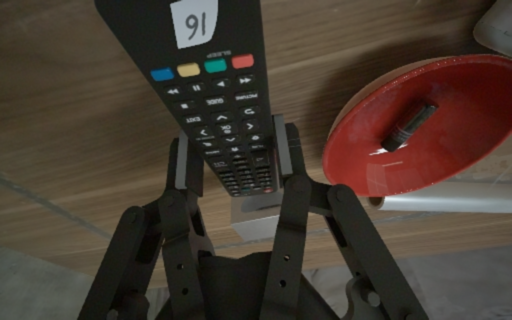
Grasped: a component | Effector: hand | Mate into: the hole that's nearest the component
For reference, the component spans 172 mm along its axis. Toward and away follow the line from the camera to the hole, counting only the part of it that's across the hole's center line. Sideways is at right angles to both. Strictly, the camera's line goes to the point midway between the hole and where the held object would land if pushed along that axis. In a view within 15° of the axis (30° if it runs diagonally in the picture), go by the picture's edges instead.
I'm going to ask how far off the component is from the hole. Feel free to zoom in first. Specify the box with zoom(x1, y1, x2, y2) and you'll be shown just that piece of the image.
zoom(110, 0, 360, 250)
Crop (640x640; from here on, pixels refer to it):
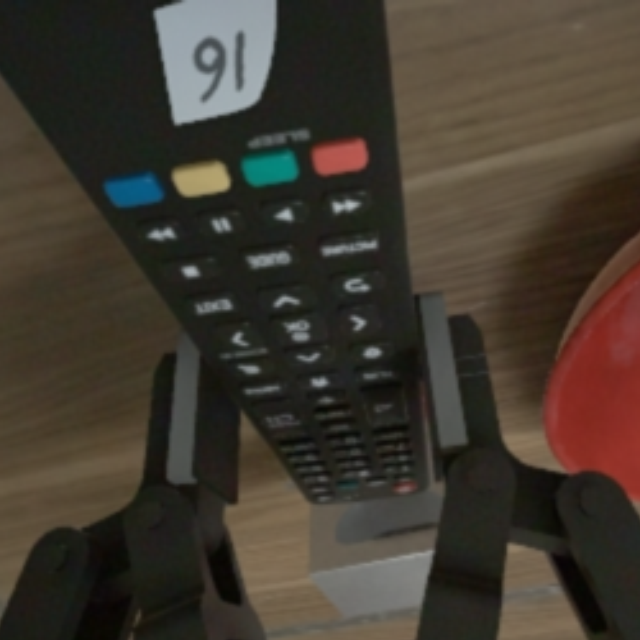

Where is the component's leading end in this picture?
[369, 485]

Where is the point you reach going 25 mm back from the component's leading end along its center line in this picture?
[359, 456]

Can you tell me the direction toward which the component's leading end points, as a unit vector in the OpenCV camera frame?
[0.13, 0.50, 0.86]

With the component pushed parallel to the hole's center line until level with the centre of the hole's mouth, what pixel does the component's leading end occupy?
[386, 515]

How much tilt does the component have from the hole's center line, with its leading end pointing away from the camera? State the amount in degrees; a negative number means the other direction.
+15

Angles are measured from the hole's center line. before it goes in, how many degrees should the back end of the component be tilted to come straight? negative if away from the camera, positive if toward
-15°

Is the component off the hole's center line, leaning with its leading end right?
No

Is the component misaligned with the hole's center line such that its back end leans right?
Yes
